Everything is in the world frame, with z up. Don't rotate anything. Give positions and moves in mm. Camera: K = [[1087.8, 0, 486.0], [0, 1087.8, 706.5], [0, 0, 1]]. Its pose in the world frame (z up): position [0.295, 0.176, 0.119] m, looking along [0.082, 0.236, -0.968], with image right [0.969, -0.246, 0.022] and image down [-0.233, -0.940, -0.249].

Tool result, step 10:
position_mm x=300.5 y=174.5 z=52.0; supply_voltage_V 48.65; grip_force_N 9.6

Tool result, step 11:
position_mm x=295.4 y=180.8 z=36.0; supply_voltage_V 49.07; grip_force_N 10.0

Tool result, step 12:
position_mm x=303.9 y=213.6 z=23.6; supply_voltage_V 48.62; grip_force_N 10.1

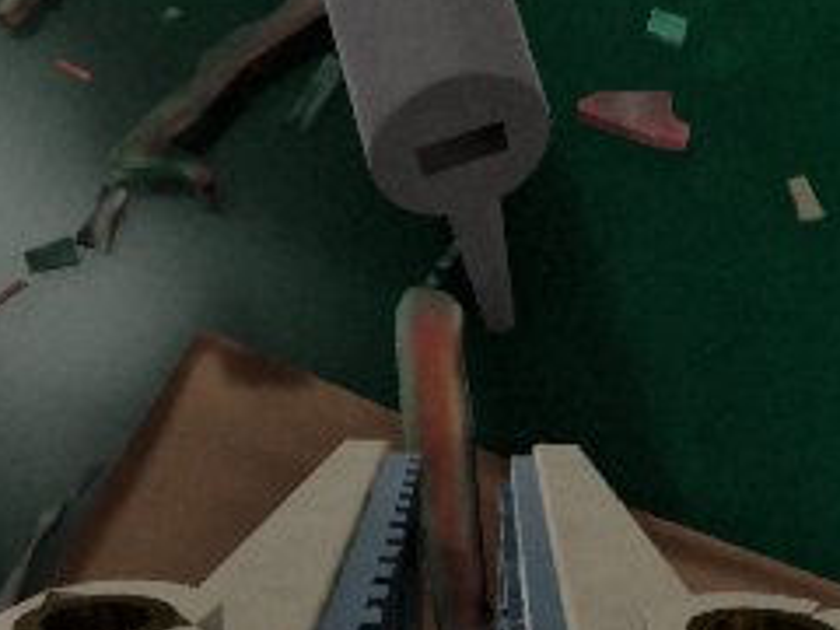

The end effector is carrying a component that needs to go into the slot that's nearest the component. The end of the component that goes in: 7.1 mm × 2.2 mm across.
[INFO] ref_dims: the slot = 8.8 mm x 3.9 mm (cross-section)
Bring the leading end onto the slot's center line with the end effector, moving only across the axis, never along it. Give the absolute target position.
x=309.8 y=213.6 z=31.5
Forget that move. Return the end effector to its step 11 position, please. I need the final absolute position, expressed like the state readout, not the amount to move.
x=295.4 y=180.8 z=36.0
